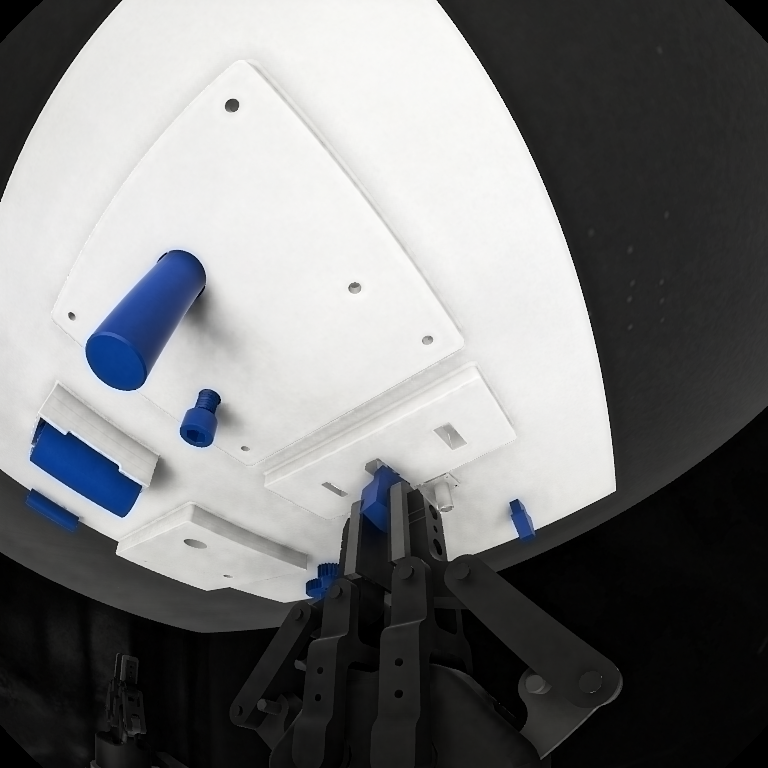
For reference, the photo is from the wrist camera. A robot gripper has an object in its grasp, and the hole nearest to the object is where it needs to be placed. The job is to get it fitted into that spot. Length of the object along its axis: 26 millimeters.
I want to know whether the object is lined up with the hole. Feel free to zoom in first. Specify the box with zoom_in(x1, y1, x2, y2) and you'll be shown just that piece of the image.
zoom_in(310, 450, 420, 560)
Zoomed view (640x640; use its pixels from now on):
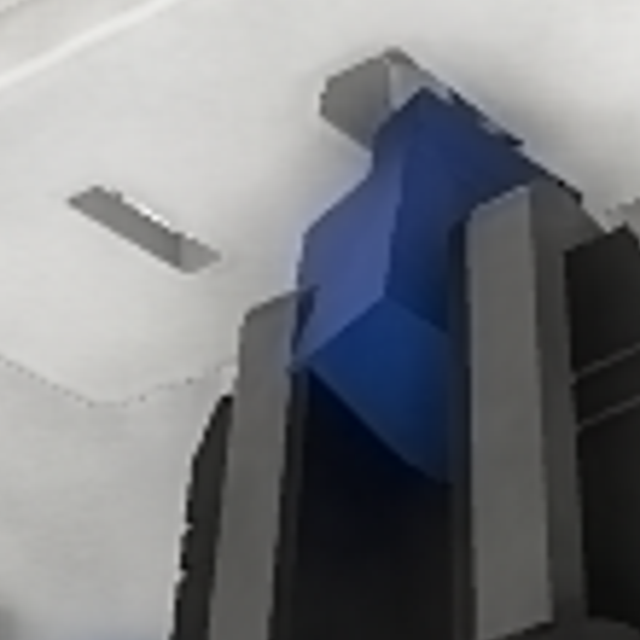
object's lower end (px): (472, 170)
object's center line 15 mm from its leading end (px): (458, 301)
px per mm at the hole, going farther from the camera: 6.8
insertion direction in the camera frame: [-0.09, -0.67, 0.74]
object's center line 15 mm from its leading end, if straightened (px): (493, 336)
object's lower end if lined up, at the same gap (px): (416, 179)
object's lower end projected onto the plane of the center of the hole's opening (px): (464, 113)
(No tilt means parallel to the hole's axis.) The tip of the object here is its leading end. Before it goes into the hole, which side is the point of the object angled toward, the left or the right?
It's angled toward the right.
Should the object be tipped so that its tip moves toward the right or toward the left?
Its tip should move toward the left.
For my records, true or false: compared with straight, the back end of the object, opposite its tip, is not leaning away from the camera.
True
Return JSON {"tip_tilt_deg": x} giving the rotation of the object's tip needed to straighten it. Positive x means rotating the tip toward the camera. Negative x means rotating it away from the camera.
{"tip_tilt_deg": 18}
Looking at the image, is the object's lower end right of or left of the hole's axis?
right
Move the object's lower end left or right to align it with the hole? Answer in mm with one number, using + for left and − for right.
4.4
